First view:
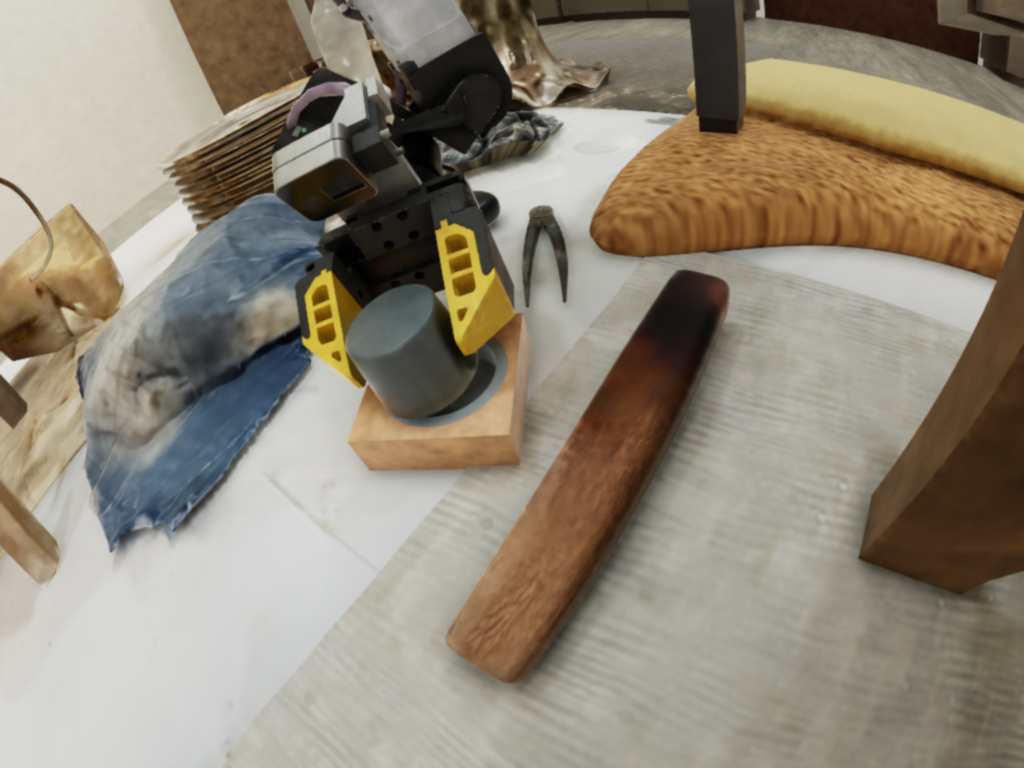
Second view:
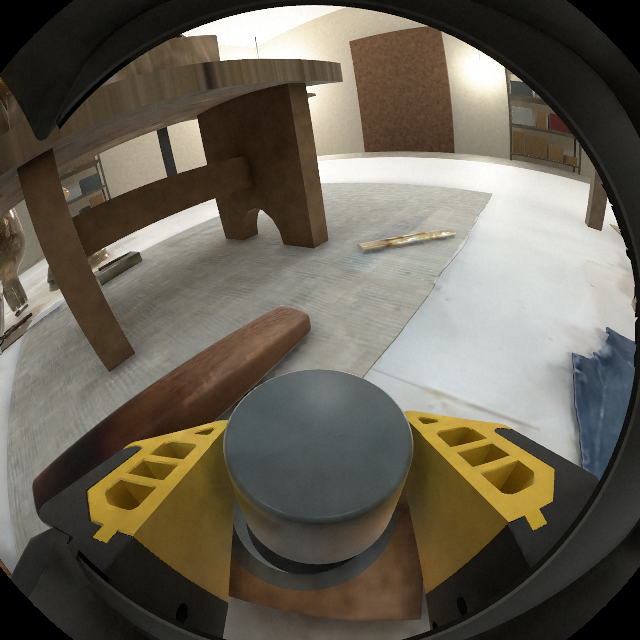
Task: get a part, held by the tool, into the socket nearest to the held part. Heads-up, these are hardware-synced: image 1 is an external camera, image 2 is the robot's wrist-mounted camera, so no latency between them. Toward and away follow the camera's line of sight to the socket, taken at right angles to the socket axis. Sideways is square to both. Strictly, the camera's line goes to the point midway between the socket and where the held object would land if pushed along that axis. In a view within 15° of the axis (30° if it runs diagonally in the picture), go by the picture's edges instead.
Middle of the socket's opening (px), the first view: (442, 373)
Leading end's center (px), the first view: (428, 373)
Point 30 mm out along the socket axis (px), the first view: (424, 333)
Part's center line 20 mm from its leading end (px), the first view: (410, 349)
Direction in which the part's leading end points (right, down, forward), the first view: [0.35, 0.60, 0.72]
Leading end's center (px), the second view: (317, 491)
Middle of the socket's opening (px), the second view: (303, 502)
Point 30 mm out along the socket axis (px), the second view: (285, 474)
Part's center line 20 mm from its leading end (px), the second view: (318, 469)
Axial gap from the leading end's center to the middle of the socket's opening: 4.7 mm
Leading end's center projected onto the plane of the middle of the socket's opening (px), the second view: (319, 494)
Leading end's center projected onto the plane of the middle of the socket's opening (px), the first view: (431, 379)
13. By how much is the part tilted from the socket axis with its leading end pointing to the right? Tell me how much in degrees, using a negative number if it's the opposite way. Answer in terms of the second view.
-9
